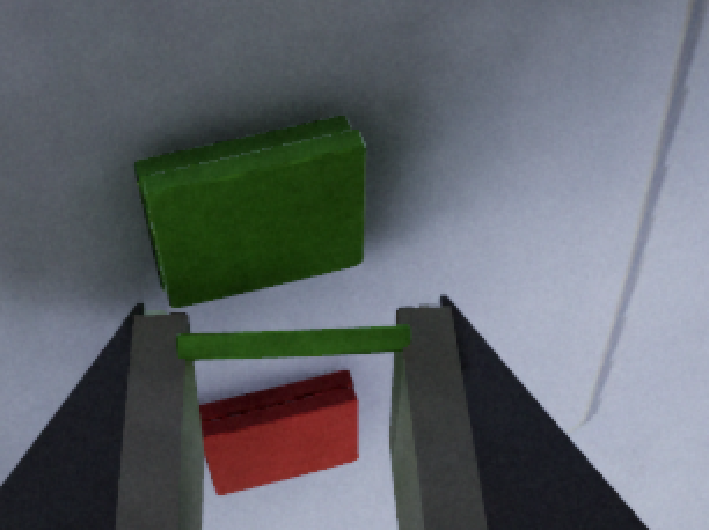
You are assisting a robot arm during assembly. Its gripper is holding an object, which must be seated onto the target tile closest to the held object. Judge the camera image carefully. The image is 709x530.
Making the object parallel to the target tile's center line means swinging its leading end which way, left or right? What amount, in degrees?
14.6° left
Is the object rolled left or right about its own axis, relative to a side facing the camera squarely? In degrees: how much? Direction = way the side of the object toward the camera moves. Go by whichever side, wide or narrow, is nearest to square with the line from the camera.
1.5° right
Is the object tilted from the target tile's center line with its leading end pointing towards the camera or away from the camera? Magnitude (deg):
27.8° towards
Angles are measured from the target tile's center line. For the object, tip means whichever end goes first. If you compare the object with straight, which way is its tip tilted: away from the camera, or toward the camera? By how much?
Toward the camera, 27.8 degrees
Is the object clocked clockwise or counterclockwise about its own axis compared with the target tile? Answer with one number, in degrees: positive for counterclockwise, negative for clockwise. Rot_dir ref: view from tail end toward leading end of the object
1.0
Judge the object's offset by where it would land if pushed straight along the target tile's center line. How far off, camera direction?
6 mm too far from the camera.
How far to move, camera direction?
6 mm toward the camera.
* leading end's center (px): (290, 331)
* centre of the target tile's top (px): (263, 234)
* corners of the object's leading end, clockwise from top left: (175, 333), (412, 324), (387, 327), (188, 335)
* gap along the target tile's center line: 11 mm
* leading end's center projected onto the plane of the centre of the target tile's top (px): (268, 258)
